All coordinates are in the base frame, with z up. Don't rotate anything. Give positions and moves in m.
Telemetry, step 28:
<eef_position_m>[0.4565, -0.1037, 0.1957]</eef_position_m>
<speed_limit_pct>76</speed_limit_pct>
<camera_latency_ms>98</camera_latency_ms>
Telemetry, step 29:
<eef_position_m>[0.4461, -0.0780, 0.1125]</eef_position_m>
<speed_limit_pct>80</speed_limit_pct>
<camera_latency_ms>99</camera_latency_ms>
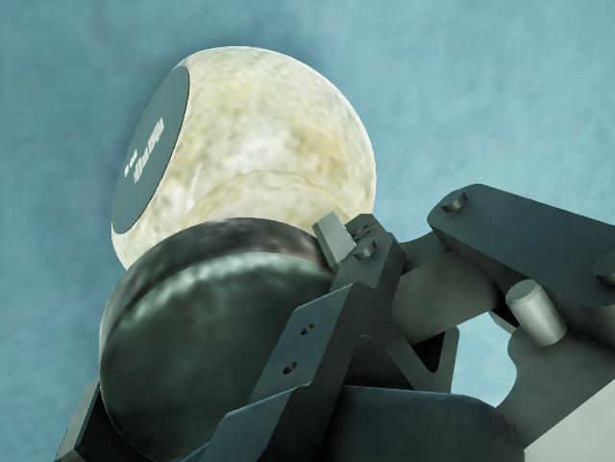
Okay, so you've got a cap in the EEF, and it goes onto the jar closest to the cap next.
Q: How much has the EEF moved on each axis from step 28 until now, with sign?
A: [-0.0104, 0.0257, -0.0832]
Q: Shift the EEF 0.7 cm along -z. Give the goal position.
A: [0.4461, -0.0780, 0.1055]
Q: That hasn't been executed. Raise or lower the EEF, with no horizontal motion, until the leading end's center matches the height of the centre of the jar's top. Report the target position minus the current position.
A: [0.0000, 0.0000, -0.0216]
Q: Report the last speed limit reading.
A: 80%
